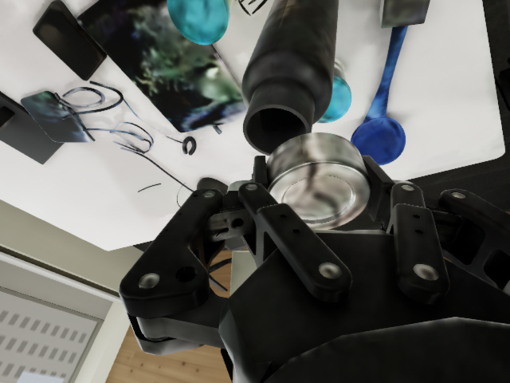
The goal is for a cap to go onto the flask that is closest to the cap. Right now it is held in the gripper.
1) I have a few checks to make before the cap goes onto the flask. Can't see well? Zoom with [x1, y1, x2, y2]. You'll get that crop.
[190, 10, 480, 300]
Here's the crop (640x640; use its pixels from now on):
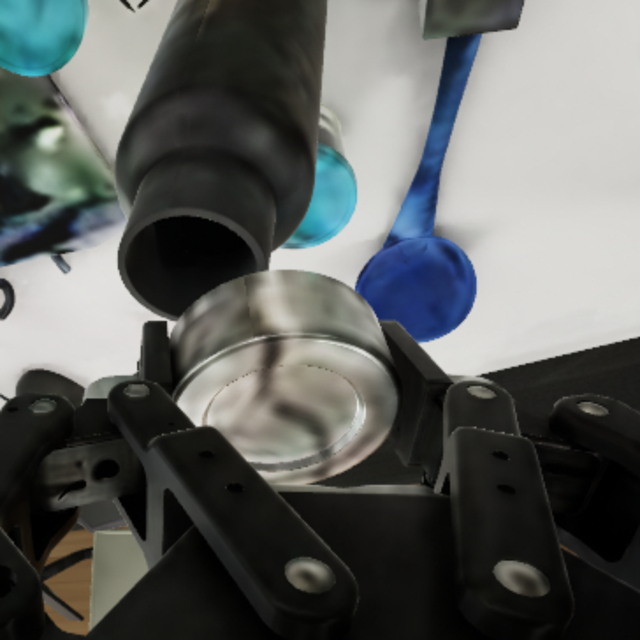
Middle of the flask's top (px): (190, 272)
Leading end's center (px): (269, 357)
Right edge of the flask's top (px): (267, 283)
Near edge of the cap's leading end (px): (289, 267)
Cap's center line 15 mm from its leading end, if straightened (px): (264, 402)
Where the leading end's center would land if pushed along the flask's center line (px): (279, 265)
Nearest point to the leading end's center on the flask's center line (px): (170, 360)
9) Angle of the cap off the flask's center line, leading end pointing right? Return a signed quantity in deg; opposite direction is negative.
-11
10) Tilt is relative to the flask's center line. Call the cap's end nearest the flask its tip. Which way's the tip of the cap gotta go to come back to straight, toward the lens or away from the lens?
Toward
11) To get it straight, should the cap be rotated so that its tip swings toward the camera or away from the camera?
Toward the camera
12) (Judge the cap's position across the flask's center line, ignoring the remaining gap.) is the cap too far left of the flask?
no
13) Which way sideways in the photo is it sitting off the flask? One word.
right
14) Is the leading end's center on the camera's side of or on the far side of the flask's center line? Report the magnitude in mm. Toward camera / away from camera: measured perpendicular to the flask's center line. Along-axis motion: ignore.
Camera's side, 7.9 mm
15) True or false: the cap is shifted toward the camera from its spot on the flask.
True
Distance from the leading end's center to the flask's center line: 27.6 mm
